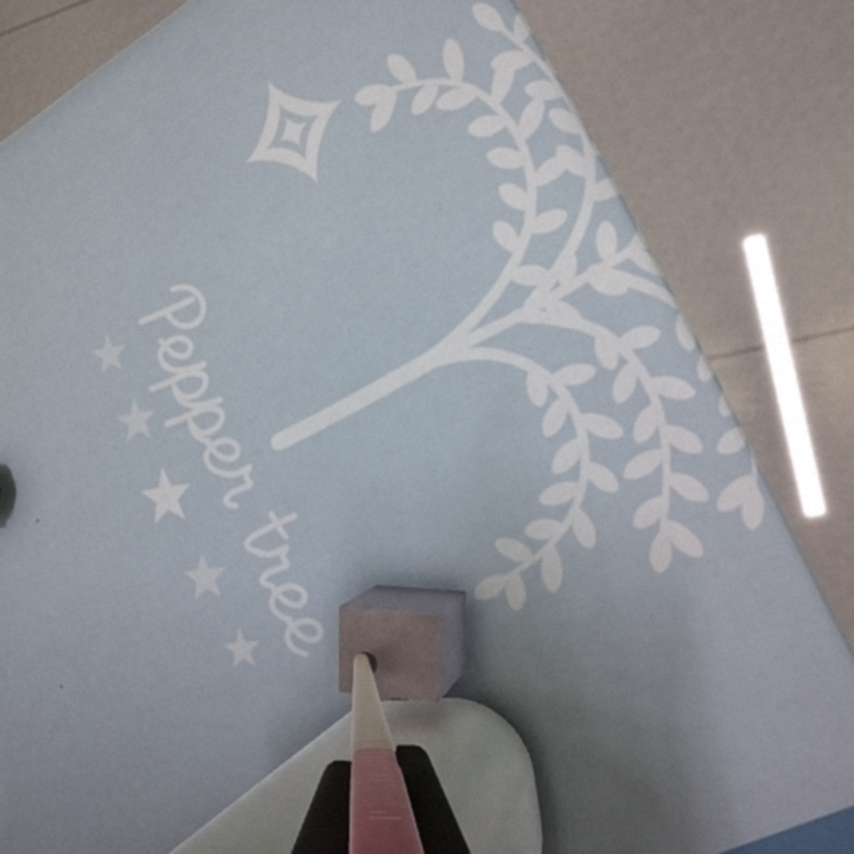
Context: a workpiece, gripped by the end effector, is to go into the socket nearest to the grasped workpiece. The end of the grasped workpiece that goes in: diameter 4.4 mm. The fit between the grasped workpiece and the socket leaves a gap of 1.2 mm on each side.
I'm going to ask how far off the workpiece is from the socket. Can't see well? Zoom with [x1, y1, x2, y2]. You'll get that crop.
[270, 590, 410, 730]
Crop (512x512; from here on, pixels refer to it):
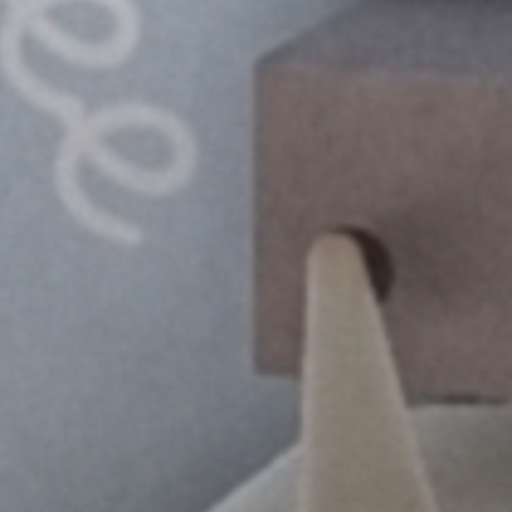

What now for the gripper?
Swing the workpiece's rear end 21 degrees to the left and 12 degrees toward the bottom of the picture, pivoting on its leading end. Shift the workpiece 1.9 mm toward the bottom of the picture. Then slide it straight in.
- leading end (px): (335, 259)
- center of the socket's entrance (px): (352, 269)
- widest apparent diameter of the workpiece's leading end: 56 px
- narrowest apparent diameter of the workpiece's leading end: 54 px
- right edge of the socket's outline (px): (394, 273)
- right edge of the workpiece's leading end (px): (362, 261)
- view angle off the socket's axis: 26 degrees
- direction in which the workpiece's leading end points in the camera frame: [-0.08, 0.17, 0.98]
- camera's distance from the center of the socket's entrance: 26.7 cm
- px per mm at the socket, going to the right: 11.9
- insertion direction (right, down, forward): [0.29, -0.03, 0.96]
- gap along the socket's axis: 3.8 mm
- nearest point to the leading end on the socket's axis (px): (335, 283)
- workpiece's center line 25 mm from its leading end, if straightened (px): (208, 359)
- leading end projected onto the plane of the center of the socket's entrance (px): (352, 246)
